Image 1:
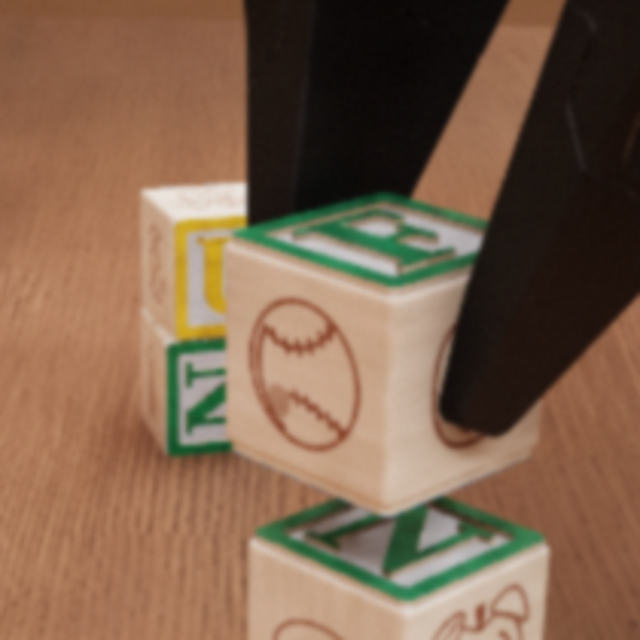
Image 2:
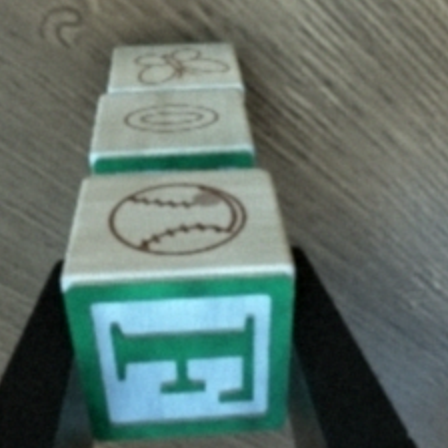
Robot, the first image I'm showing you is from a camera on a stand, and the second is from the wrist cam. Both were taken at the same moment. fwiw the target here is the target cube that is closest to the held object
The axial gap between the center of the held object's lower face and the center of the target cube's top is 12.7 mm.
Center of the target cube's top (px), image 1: (399, 533)
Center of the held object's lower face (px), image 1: (381, 452)
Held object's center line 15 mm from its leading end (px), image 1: (385, 345)
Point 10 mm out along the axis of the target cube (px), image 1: (402, 465)
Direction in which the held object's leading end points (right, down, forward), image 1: [-0.02, 0.91, 0.40]
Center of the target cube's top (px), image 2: (178, 224)
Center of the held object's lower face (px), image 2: (182, 246)
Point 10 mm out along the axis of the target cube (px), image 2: (180, 254)
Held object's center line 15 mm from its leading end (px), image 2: (184, 300)
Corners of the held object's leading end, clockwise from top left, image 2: (84, 173), (268, 166), (264, 308), (107, 316)
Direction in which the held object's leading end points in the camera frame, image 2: [-0.10, -0.60, 0.79]
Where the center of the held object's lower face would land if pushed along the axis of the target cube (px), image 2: (180, 207)
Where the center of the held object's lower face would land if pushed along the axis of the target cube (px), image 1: (378, 540)
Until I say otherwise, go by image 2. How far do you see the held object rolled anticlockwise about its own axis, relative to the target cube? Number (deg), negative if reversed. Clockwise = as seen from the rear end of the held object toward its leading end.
-1
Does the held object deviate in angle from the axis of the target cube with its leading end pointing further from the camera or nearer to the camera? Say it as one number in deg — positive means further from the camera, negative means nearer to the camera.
1
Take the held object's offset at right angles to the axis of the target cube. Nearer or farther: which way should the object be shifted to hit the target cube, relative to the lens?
Farther
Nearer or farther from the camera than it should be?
nearer
